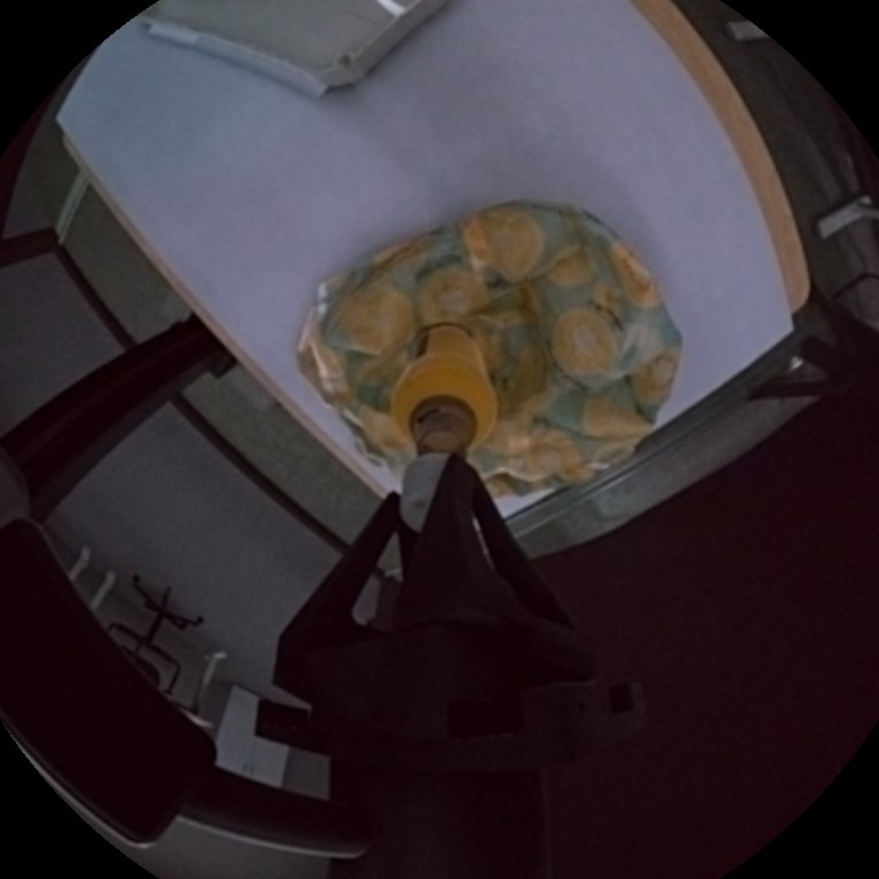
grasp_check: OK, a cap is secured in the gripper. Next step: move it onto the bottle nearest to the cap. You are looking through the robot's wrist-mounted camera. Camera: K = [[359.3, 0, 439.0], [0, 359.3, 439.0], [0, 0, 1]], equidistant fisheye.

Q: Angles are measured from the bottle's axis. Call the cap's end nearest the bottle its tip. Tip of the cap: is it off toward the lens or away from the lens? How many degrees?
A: Toward the lens, 8°
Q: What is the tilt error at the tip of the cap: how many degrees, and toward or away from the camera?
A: 8° toward the camera
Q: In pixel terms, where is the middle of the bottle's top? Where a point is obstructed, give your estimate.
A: (441, 450)
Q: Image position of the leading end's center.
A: (439, 479)
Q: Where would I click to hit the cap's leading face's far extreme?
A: (438, 502)
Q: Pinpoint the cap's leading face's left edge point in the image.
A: (402, 477)
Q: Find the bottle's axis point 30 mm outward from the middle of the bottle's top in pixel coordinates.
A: (439, 492)
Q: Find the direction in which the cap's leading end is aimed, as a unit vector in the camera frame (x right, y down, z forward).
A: [0.03, -0.65, 0.76]
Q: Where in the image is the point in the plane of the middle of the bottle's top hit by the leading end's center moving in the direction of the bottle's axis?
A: (441, 451)
